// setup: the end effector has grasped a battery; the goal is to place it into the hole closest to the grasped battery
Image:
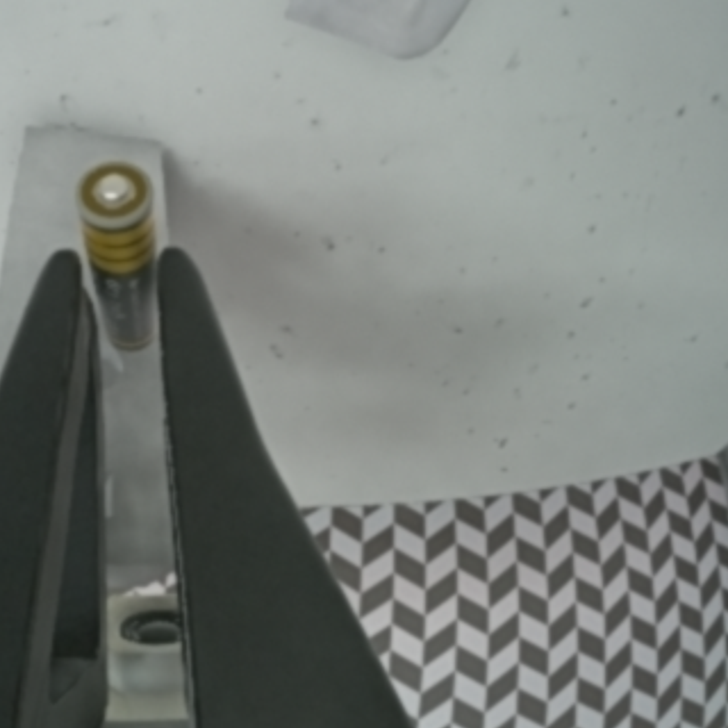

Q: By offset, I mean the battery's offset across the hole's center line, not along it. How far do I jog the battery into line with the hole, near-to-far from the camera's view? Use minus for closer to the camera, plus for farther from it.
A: -4.9 mm
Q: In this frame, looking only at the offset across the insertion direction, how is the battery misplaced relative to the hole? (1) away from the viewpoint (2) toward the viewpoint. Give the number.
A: 1
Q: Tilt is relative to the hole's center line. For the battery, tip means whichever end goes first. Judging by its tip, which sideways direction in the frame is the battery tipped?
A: Right
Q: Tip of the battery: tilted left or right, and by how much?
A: Right by 11°
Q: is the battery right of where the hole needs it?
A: yes
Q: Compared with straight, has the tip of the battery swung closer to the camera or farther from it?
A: farther
